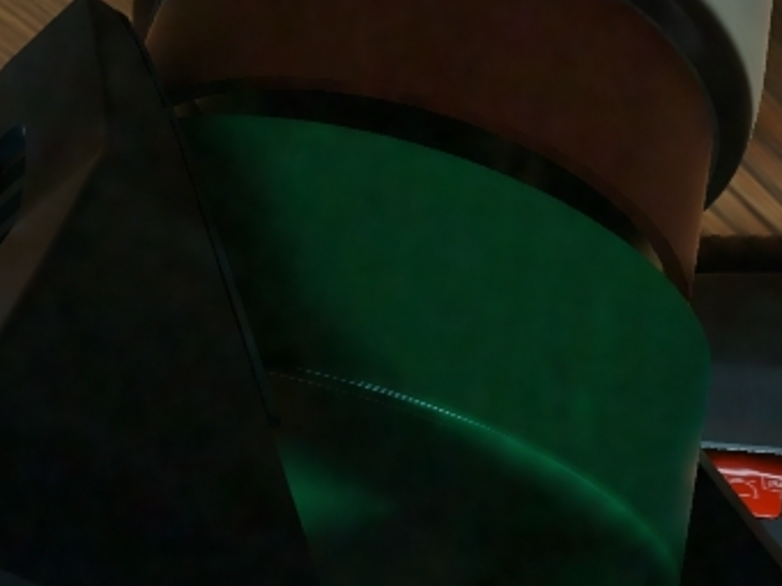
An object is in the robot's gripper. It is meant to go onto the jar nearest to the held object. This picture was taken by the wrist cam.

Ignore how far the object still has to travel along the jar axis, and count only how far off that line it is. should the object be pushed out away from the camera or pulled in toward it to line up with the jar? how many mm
pulled in toward the camera, 2.7 mm

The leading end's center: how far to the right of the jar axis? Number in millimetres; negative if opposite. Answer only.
-0.8

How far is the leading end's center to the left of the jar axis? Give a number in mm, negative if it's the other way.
0.8

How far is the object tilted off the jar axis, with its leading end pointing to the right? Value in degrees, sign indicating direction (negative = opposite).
0

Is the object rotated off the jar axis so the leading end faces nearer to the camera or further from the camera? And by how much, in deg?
0°
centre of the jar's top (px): x=381, y=263
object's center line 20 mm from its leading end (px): x=305, y=512
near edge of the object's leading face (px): x=407, y=139
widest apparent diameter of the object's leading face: 701 px
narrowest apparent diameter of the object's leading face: 306 px
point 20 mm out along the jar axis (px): x=329, y=451
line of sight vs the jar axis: 62°
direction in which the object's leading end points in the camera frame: [0.25, -0.82, 0.51]
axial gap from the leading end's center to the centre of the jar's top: 5.2 mm
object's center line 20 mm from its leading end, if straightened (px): x=303, y=511
